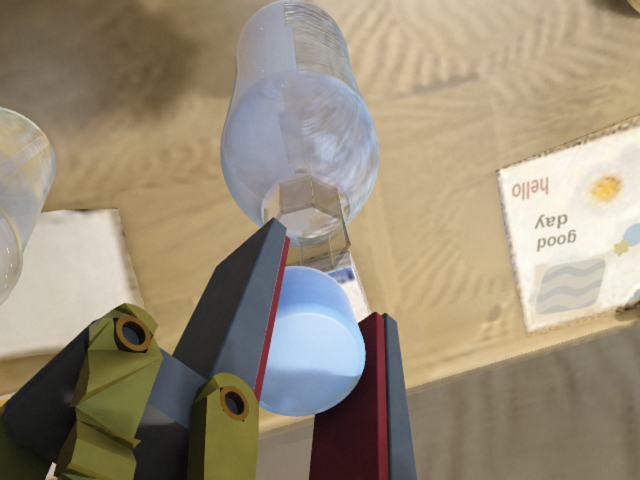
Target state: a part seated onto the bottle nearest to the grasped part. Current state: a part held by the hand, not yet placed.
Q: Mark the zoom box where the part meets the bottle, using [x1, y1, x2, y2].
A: [120, 130, 420, 430]
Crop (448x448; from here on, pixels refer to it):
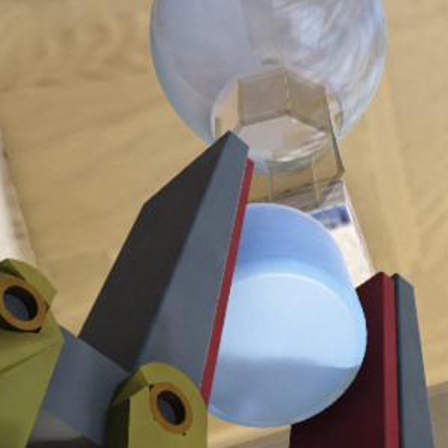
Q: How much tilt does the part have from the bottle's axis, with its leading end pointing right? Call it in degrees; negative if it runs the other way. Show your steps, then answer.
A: Leading end at (257,282)
20 mm back along its center line: (270,342)
If it were straight, that would be at (260,362)
The difference has a component of 10.8 px right
At about 6.28 px/mm, that's 10.8 / 6.28 = 1.7 mm
Its rear end leans asin(1.7 / 20) = 5° that way, so its leading end points left
Answer: -5
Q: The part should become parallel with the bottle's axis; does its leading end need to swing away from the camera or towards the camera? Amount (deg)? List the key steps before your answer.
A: Leading end at (257,282)
20 mm back along its center line: (270,342)
If it were straight, that would be at (260,362)
The difference has a component of 16.7 px towards the camera
At about 4.66 px/mm, that's 16.7 / 4.66 = 3.6 mm
Its rear end leans asin(3.6 / 20) = 10° that way, so its leading end points away from the camera
Answer: 10° towards
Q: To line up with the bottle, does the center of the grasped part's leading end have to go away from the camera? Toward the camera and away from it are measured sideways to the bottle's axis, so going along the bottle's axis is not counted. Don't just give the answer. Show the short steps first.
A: Leading end at (257,282), bottle at (279,166)
Gap along the axis ≈ 30.1 mm
Pushed straight on, it lands at (253,189)
Its miss has a component of 21.6 px away from the camera
Scale that way ≈ 4.12 px/mm
Offset = 21.6 / 4.12 = 5.2 mm
Answer: no
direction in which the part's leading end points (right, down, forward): [-0.14, -0.36, 0.92]
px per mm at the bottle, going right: 4.9
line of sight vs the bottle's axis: 32°
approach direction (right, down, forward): [-0.06, -0.53, 0.85]
